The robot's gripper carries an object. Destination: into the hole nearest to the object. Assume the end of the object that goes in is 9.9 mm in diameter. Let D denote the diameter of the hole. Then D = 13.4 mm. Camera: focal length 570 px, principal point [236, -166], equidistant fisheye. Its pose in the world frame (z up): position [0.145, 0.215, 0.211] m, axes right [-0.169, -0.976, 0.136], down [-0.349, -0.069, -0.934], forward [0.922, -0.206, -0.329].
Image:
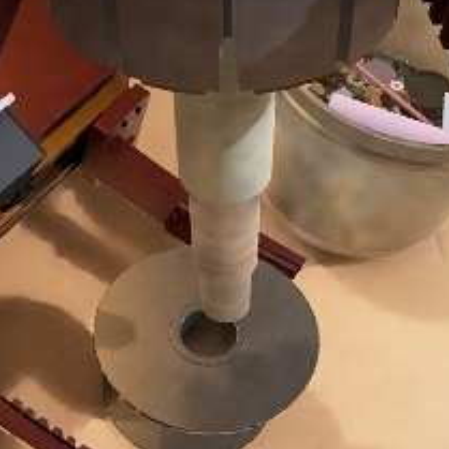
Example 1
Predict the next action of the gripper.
Swing the object's top 9° right and 5° closer to the camera, pivoting on its lower end. Shift the object 1.7 mm left and 1.7 mm farther from the camera. Then guide it straight in.
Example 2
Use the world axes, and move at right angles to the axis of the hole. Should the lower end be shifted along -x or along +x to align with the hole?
+x
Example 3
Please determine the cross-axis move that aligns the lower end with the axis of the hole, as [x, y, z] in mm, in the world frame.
[2.3, 0.9, 0.0]
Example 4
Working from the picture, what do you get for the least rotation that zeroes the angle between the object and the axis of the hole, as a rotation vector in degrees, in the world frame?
[6, -8, 0]
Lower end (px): [225, 306]
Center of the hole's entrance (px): [208, 332]
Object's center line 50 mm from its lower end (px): [224, 149]
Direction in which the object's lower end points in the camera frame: [-0.01, 0.98, 0.21]
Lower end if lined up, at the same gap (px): [220, 297]
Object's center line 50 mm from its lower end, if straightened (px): [267, 181]
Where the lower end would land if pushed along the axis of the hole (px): [213, 340]
